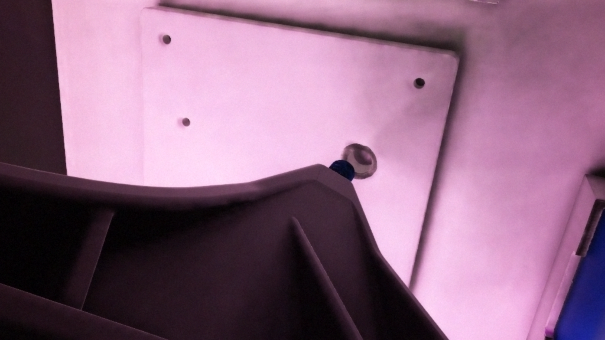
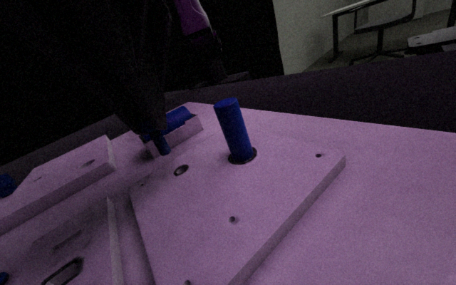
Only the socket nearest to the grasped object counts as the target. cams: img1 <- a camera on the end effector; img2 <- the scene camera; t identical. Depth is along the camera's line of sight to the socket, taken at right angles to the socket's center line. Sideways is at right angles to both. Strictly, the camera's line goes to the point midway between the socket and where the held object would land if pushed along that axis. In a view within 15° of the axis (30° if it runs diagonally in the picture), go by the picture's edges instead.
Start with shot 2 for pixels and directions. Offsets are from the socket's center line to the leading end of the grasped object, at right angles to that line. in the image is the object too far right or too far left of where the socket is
too far left
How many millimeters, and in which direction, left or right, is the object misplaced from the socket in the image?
3 mm, left
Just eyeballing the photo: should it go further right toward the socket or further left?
It should go further right.
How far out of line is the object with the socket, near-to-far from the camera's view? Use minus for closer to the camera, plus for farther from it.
-1 mm
